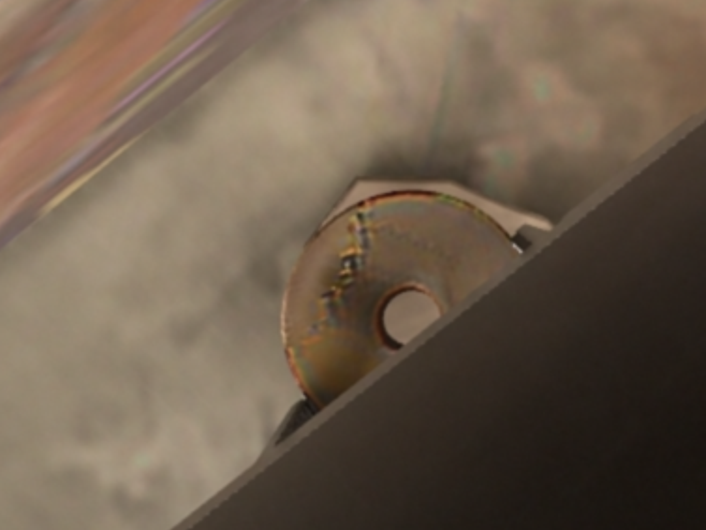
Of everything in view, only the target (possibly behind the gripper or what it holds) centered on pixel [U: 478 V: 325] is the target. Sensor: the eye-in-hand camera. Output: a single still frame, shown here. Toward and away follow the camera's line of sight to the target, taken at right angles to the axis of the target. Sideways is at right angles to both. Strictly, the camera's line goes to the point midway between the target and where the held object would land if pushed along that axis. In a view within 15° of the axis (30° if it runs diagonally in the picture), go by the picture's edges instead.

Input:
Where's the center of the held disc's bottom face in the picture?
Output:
(411, 316)

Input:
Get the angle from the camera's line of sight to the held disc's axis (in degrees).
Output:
19.2

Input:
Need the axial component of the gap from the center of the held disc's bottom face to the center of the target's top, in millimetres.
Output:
37.6

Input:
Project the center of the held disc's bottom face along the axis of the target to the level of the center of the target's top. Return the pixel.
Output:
(393, 276)

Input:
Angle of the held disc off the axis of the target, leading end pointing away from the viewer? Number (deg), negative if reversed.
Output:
4.9

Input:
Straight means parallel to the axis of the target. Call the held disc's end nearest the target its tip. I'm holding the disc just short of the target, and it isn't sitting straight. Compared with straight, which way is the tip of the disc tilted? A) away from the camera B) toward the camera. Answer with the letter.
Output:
A

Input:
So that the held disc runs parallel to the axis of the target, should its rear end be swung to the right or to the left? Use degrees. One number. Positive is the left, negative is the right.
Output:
-5.6

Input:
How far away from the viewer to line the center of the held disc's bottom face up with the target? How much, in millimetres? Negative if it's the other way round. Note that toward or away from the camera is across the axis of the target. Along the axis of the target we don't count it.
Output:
31.6
